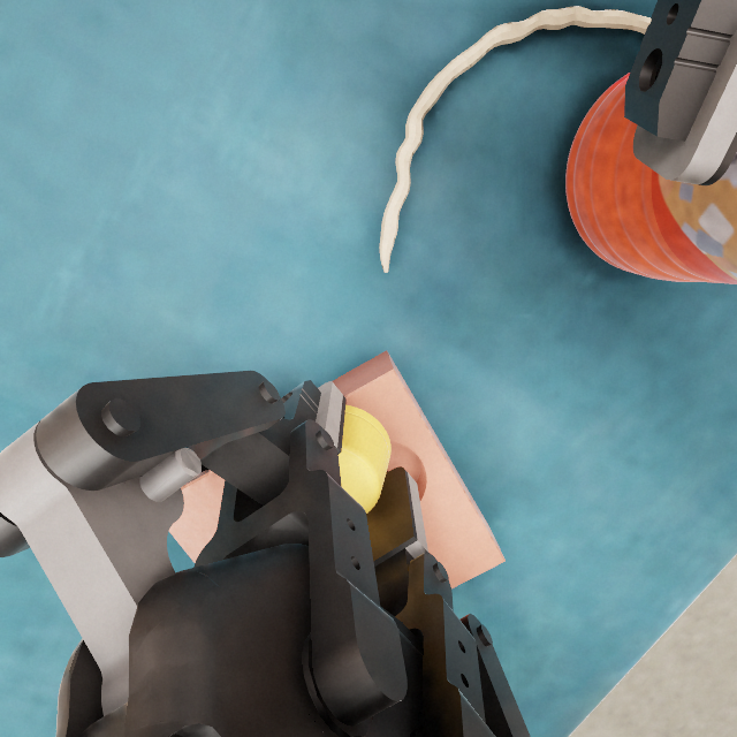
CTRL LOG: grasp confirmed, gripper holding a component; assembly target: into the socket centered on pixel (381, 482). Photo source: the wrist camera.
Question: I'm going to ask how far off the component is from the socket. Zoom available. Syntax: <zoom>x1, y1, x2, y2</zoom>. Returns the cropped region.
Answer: <zoom>200, 270, 490, 560</zoom>
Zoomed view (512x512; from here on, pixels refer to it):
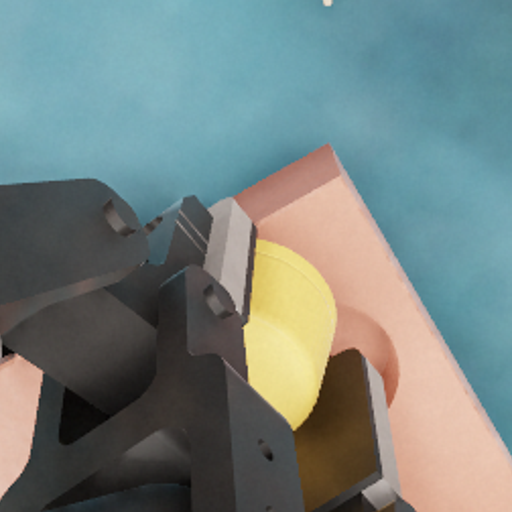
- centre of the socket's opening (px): [319, 376]
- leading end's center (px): [253, 310]
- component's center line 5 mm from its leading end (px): [247, 326]
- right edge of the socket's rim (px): [399, 365]
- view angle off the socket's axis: 29.2°
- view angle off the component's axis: 37.5°
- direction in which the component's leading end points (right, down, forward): [0.17, -0.46, 0.87]
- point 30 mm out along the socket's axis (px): [335, 464]
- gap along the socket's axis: 7.1 mm
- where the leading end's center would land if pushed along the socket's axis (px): [252, 293]
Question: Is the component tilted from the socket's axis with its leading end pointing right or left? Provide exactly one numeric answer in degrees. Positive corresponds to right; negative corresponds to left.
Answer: 14.9
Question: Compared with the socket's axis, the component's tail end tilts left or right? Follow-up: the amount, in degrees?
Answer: left, 14.9°
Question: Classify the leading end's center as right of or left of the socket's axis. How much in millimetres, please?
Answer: left, 10.6 mm
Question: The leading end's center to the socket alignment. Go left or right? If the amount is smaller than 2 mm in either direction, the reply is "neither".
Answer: right
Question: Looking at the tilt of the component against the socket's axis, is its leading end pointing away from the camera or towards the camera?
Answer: towards
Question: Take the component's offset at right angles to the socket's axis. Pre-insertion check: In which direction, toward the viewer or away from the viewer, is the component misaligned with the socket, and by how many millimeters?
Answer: Toward the viewer, 19.3 mm
